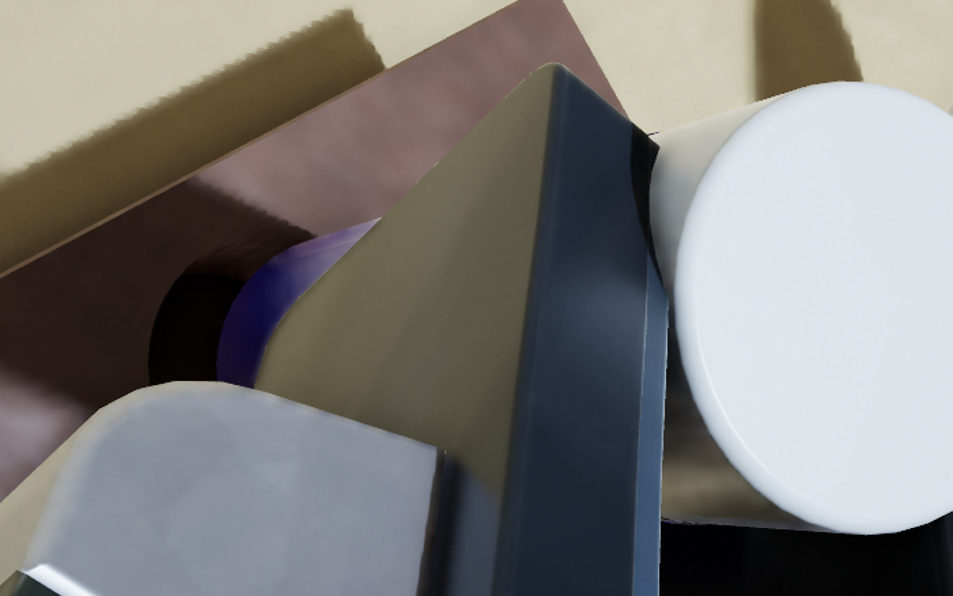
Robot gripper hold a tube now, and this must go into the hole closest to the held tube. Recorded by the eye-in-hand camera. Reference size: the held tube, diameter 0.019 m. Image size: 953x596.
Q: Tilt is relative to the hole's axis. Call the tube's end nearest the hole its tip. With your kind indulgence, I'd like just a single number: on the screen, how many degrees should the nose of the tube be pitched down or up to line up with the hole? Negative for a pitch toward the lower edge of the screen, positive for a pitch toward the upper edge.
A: -4°

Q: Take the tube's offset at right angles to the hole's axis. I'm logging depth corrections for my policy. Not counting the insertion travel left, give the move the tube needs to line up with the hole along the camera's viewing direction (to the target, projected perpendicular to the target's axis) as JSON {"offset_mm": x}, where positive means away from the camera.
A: {"offset_mm": -2.2}

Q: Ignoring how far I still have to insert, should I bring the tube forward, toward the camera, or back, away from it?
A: I should bring it forward.

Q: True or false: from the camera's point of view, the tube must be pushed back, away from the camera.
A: False

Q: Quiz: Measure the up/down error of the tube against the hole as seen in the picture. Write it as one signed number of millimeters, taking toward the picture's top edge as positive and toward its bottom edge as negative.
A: -1.7 mm

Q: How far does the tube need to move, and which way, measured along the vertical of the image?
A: 1.7 mm toward the top

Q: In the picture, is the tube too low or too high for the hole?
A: It's too low in the picture.

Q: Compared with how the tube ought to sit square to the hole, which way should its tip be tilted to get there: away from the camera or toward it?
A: Toward it

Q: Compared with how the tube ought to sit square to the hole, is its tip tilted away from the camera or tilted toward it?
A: Away from the camera
